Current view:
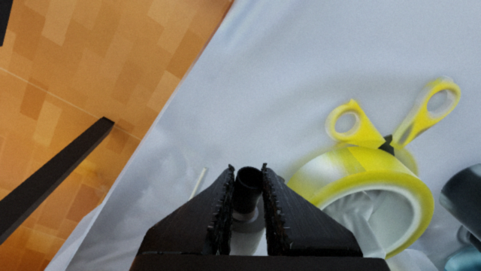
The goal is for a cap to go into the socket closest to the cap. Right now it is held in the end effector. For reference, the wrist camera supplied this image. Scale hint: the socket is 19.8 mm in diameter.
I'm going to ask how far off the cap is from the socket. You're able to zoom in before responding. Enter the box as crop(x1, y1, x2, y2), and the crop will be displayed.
crop(200, 150, 300, 250)
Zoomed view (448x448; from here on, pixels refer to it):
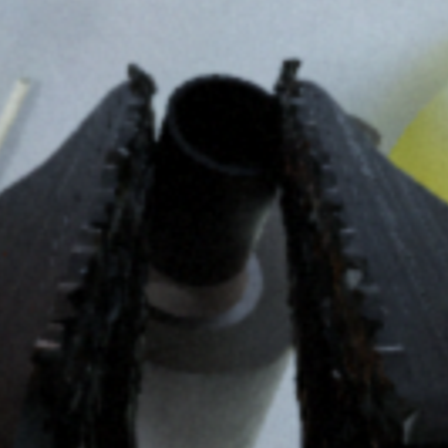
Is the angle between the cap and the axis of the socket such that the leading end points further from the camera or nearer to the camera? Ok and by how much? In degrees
Further, 8 degrees
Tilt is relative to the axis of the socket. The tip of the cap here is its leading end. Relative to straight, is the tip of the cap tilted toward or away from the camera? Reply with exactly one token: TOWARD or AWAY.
AWAY
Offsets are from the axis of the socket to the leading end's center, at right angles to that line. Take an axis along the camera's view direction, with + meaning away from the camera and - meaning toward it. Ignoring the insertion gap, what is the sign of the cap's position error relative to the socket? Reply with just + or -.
+
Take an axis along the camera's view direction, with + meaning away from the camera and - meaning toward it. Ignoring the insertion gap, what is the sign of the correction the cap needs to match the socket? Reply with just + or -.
-
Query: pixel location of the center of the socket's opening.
(183, 263)
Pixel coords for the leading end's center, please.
(191, 238)
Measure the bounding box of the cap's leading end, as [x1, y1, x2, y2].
[131, 189, 250, 292]
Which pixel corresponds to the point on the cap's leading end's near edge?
(175, 287)
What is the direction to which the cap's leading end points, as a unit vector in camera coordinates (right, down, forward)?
[-0.21, 0.79, 0.57]
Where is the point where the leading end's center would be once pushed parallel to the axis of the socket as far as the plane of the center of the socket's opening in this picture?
(185, 255)
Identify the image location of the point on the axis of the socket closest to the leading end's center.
(189, 246)
